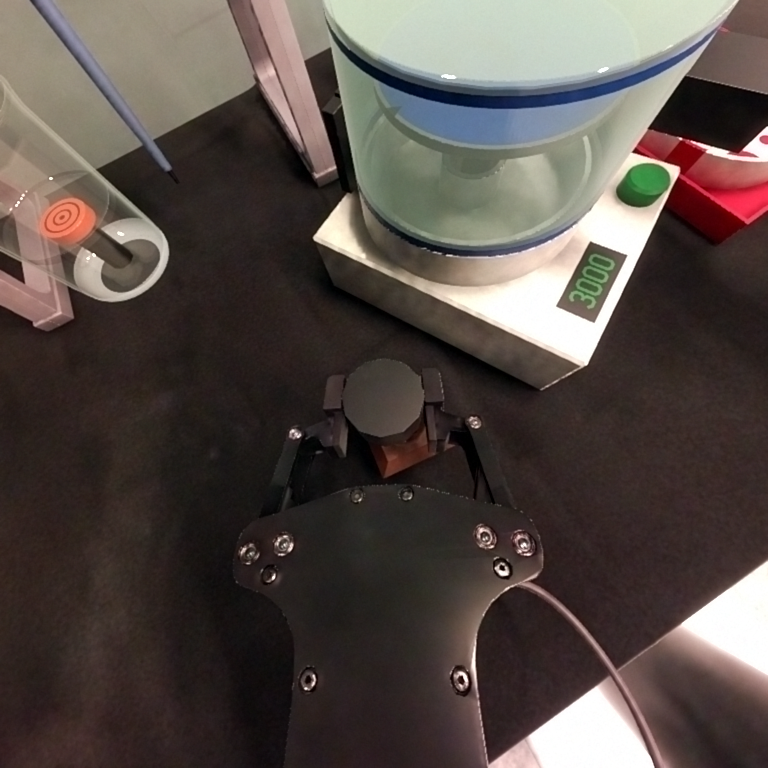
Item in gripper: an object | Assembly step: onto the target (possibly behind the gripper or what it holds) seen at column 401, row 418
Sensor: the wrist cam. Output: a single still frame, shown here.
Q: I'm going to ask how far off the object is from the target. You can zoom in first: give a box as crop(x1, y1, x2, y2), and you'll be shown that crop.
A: crop(310, 350, 440, 480)
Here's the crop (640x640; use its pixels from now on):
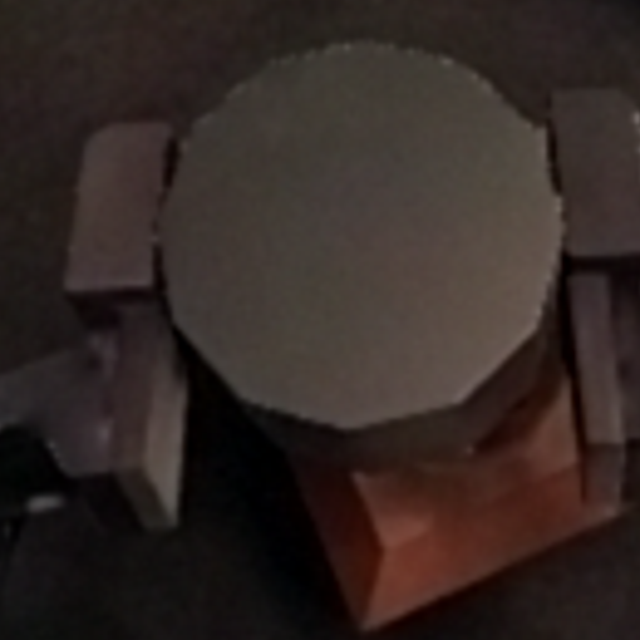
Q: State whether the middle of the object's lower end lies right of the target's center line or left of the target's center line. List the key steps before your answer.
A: Leading end at (378, 298), target at (449, 337)
Gap along the axis ≈ 7.1 mm
Pushed straight on, it lands at (383, 310)
Its miss has a component of 65.1 px left
Scale that way ≈ 9.63 px/mm
Offset = 65.1 / 9.63 = 6.8 mm
So: Left
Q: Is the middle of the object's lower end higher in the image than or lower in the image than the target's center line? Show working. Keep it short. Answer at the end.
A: Leading end at (378, 298), target at (449, 337)
Gap along the axis ≈ 7.1 mm
Pushed straight on, it lands at (383, 310)
Its miss has a component of 28.2 px up in the image
Scale that way ≈ 9.58 px/mm
Offset = 28.2 / 9.58 = 2.9 mm
So: Higher
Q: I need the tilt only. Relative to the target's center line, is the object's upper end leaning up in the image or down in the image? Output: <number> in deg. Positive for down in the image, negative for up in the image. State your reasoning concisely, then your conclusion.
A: Leading end at (378, 298)
20 mm back along its center line: (358, 232)
If it were straight, that would be at (358, 256)
The difference has a component of 24.8 px up in the image
At about 11.4 px/mm, that's 24.8 / 11.4 = 2.2 mm
Its upper end leans asin(2.2 / 20) = 6° that way, so its leading end points down in the image
So: -6
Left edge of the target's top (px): (329, 339)
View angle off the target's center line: 9°
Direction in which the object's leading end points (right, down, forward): [0.09, 0.37, 0.92]
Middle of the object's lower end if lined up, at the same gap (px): (446, 326)
